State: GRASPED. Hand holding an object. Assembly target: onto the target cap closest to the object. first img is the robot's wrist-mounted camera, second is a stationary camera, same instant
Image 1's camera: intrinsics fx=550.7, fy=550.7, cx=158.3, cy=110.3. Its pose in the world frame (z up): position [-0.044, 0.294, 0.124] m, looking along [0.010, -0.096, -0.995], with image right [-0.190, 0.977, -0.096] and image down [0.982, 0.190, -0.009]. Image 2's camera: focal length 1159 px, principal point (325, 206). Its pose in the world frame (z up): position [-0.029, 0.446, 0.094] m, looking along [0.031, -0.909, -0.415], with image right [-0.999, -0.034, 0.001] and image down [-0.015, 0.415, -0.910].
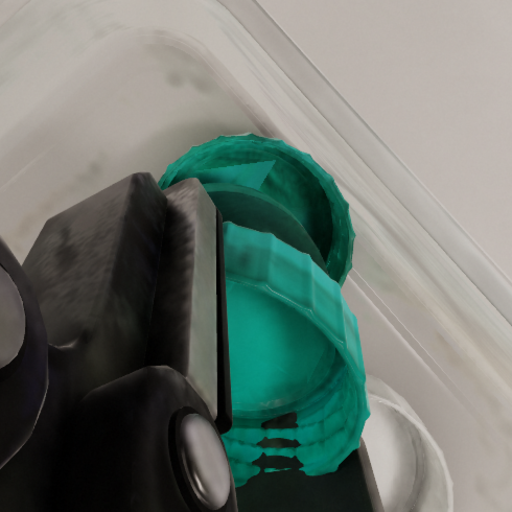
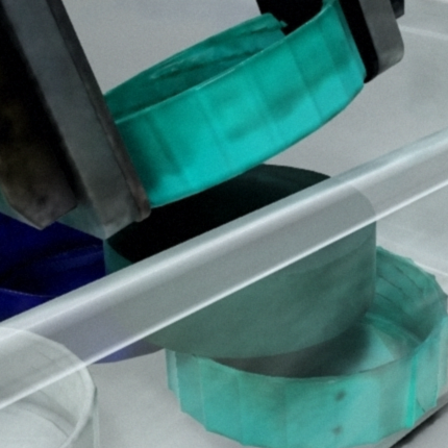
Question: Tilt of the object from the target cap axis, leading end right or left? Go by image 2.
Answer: right

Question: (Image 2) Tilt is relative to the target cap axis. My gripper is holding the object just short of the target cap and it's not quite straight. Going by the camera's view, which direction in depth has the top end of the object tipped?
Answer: Away from the camera

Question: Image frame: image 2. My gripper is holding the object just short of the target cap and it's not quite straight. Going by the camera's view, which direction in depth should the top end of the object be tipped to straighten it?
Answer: Toward the camera

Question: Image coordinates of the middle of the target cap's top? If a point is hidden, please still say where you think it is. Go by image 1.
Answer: (221, 299)

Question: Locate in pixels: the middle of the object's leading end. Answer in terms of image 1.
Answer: (223, 324)

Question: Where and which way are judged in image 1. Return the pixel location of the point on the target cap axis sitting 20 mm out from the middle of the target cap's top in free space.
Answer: (224, 347)

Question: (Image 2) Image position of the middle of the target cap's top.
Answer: (240, 215)

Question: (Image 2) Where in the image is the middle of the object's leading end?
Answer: (235, 143)

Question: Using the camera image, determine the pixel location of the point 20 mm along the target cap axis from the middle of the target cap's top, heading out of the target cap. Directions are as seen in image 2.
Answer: (235, 76)

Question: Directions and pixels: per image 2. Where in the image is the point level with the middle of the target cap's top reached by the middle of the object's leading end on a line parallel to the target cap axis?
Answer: (237, 215)

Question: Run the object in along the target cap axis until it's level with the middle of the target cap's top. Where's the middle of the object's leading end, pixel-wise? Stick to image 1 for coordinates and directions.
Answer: (222, 301)
